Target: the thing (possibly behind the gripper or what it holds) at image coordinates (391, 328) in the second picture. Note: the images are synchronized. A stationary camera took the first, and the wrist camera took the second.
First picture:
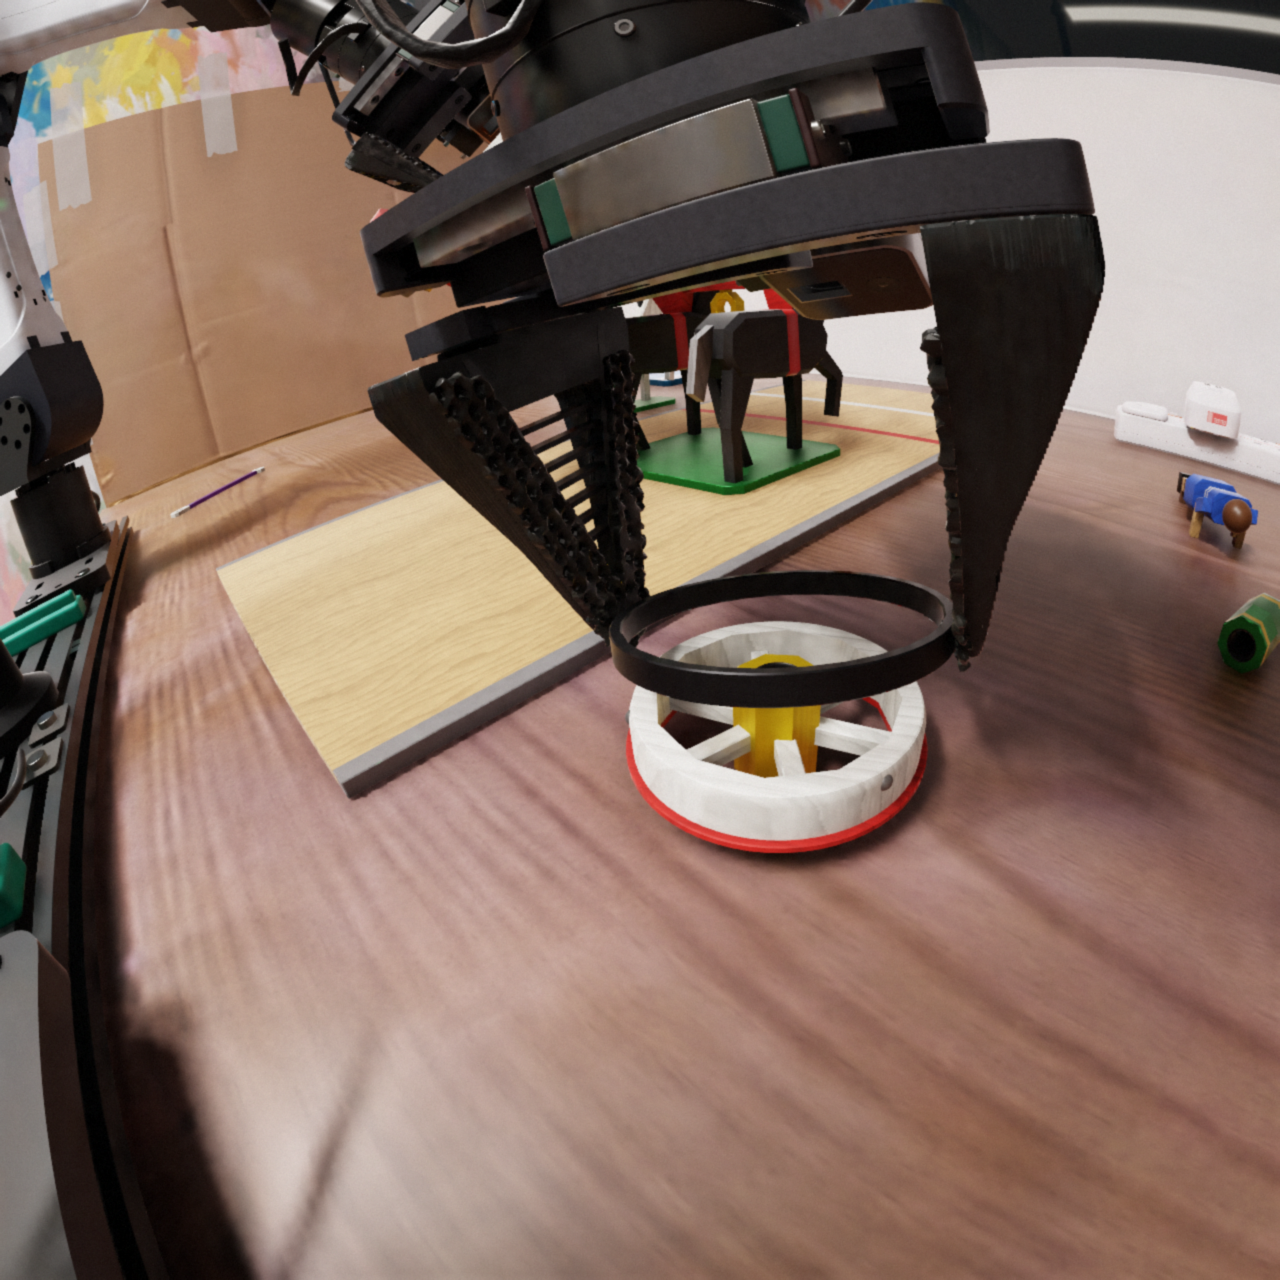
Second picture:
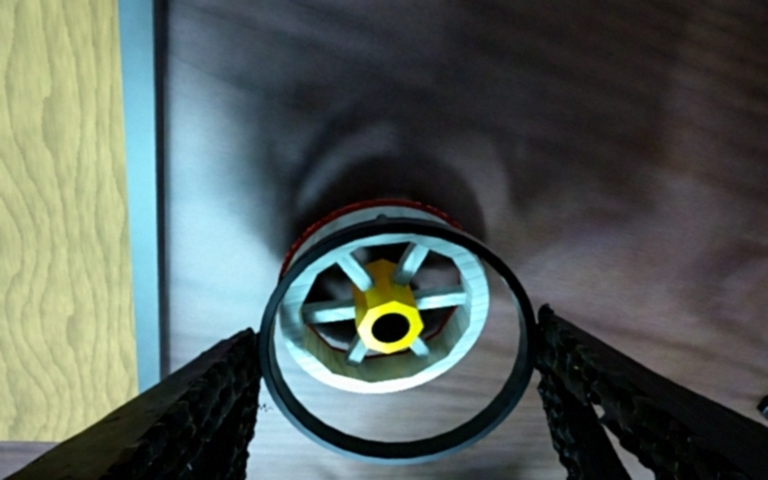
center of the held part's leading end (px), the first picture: (783,636)
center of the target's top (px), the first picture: (778,677)
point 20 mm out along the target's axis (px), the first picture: (778,594)
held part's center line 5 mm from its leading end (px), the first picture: (782,613)
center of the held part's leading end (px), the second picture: (397,344)
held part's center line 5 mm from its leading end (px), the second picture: (398,355)
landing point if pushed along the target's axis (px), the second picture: (391,322)
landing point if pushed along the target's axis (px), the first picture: (783,672)

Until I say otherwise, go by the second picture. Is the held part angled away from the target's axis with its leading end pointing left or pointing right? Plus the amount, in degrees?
right, 5°

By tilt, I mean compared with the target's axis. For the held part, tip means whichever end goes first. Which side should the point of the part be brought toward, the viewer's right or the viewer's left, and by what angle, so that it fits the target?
The viewer's left, 5°

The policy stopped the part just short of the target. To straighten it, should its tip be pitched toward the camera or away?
Its tip should be pitched toward the camera.

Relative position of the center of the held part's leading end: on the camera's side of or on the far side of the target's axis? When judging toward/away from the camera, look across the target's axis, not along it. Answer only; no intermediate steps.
camera's side
